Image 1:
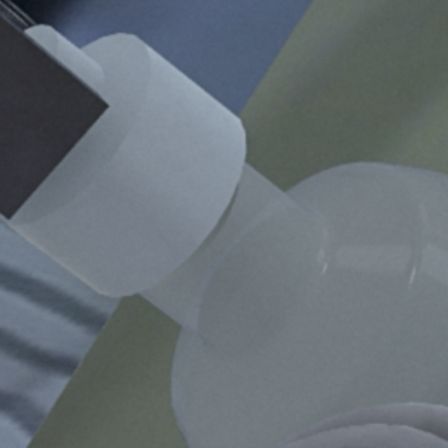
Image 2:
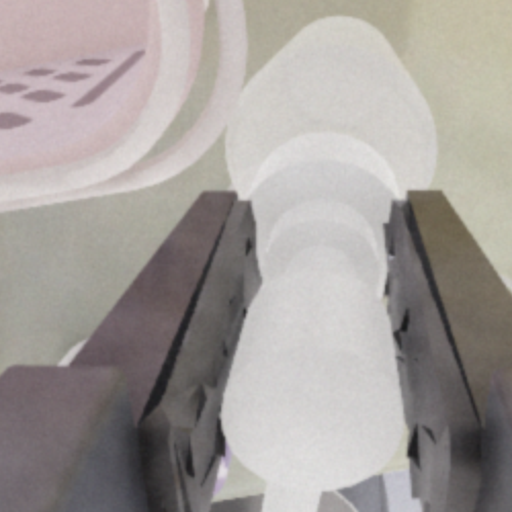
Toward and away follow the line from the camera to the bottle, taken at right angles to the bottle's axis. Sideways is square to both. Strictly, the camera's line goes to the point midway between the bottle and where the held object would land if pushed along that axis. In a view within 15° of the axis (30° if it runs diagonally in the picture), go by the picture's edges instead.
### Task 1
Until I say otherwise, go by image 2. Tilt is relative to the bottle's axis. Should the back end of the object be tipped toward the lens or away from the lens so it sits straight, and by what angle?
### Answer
Toward the lens, 2°

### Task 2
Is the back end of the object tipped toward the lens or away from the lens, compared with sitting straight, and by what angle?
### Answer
Away from the lens, 2°

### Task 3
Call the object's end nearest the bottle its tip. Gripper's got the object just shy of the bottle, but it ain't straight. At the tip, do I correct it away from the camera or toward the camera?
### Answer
Away
